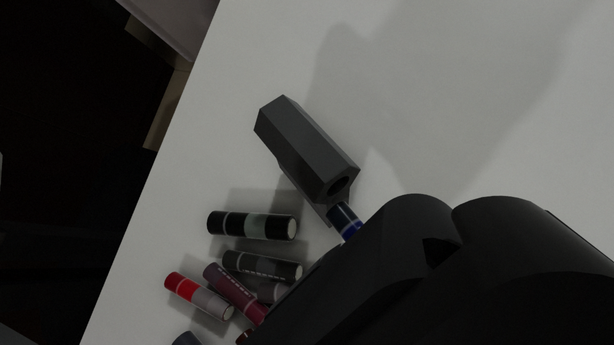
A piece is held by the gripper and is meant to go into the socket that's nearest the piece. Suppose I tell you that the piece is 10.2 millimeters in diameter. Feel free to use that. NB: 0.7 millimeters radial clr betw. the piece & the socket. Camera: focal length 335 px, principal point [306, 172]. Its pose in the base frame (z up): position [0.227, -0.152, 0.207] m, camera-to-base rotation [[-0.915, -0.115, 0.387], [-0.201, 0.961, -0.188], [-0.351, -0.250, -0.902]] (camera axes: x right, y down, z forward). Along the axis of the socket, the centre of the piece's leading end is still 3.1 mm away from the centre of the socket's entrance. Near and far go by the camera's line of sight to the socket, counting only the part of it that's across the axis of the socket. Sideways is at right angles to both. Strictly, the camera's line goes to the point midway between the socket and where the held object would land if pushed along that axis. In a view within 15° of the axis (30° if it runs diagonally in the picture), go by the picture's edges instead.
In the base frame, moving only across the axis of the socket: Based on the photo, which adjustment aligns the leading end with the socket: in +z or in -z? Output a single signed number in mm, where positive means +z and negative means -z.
+7
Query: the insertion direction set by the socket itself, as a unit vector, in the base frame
[0.78, -0.62, 0.00]
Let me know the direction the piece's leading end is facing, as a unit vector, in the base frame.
[0.77, -0.63, 0.00]
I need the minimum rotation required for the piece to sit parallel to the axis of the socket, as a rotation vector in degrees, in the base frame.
[0, 0, 1]
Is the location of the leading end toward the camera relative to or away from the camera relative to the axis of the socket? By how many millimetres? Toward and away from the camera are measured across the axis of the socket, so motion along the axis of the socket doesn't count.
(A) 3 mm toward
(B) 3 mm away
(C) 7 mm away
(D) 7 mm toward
C
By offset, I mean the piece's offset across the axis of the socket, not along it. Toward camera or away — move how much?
7 mm toward the camera.
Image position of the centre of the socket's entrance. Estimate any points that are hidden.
[338, 186]
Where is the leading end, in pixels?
[333, 207]
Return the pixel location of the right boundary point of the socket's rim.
[349, 176]
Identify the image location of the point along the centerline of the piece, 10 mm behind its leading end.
[348, 225]
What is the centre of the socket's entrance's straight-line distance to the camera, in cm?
13.5 cm
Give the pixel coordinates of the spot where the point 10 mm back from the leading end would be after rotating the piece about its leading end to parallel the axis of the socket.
[349, 225]
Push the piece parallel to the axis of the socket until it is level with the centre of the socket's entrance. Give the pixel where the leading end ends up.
[328, 201]
